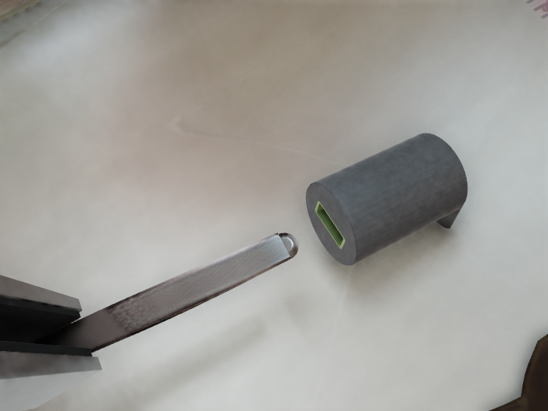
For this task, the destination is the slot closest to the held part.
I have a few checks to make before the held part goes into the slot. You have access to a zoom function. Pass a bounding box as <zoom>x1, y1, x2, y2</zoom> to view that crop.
<zoom>180, 160, 360, 340</zoom>
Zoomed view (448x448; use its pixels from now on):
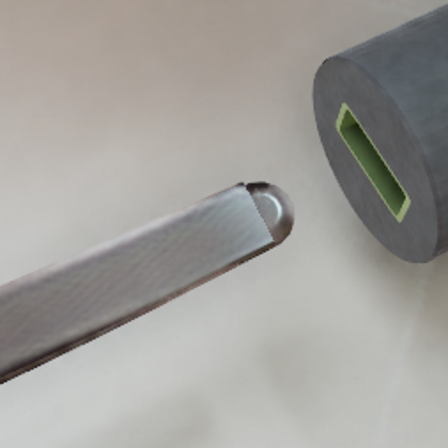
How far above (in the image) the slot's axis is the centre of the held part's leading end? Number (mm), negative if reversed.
0.3
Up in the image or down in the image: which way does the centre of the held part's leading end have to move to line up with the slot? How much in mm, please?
0.3 mm down
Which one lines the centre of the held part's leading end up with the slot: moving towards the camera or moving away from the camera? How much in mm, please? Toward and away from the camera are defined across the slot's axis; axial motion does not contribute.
0.5 mm away
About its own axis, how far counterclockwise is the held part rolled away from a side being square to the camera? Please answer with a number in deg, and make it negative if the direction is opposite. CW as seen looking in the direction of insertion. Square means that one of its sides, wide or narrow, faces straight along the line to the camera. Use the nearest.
18.9
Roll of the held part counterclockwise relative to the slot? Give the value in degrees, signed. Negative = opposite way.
0.0
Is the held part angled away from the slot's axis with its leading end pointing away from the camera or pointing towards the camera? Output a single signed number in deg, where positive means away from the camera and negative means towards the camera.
-8.5
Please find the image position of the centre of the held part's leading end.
[290, 199]
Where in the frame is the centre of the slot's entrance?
[371, 162]
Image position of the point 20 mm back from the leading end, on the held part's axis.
[151, 266]
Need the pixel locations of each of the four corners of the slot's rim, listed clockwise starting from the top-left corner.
[346, 106], [407, 196], [396, 217], [338, 130]
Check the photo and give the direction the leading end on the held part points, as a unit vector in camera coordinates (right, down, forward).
[0.90, -0.41, 0.17]
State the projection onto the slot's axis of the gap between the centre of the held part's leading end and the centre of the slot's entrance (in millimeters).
12.7
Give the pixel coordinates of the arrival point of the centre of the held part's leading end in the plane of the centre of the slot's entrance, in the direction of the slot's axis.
[371, 159]
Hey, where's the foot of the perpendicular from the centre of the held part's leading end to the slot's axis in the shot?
[290, 202]
